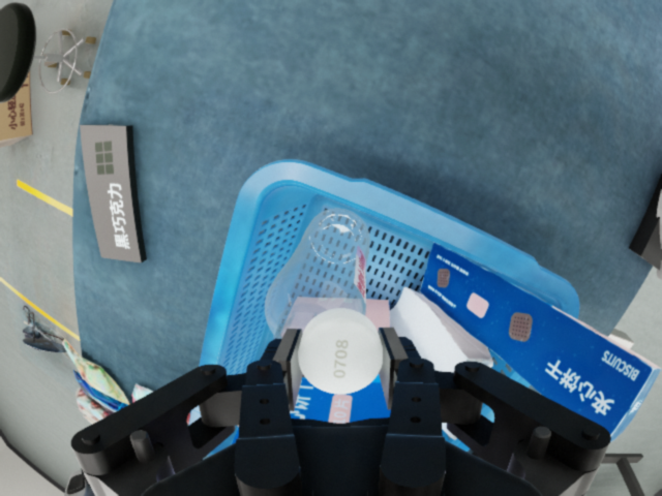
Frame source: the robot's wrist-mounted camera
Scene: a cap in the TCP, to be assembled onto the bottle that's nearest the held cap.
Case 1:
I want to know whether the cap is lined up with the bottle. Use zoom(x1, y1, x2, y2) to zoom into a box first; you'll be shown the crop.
zoom(210, 200, 440, 430)
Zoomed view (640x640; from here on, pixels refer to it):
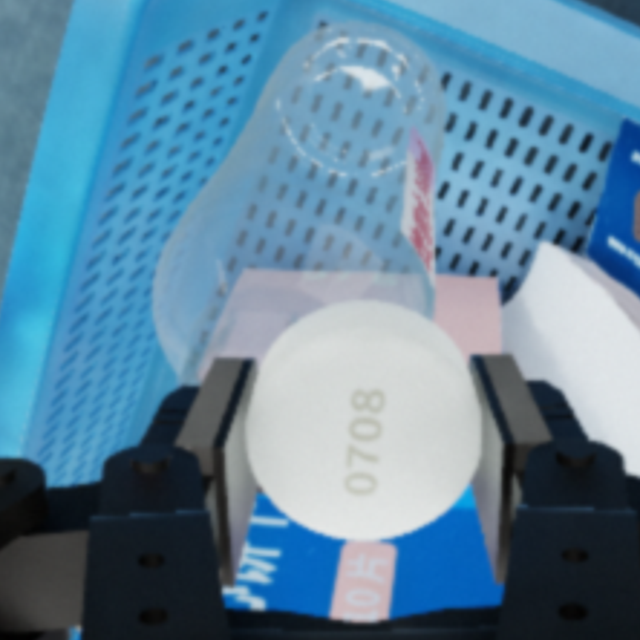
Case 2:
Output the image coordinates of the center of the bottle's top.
[257, 414]
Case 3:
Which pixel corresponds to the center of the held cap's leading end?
[363, 400]
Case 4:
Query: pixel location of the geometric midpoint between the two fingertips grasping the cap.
[363, 425]
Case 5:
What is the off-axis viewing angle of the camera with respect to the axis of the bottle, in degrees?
40°
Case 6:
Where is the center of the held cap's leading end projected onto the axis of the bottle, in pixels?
[251, 431]
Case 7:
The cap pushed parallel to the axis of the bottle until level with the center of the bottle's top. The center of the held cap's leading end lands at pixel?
[366, 383]
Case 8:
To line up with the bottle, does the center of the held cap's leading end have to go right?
no
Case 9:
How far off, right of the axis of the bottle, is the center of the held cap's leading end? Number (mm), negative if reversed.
17.0
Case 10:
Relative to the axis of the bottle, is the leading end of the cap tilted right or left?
left
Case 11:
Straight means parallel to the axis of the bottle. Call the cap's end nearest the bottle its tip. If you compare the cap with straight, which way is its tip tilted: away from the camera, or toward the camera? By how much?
Away from the camera, 15 degrees
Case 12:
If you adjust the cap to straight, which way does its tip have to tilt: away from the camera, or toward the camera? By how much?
Toward the camera, 15 degrees
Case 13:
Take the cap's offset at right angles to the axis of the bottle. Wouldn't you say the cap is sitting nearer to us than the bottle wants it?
Yes
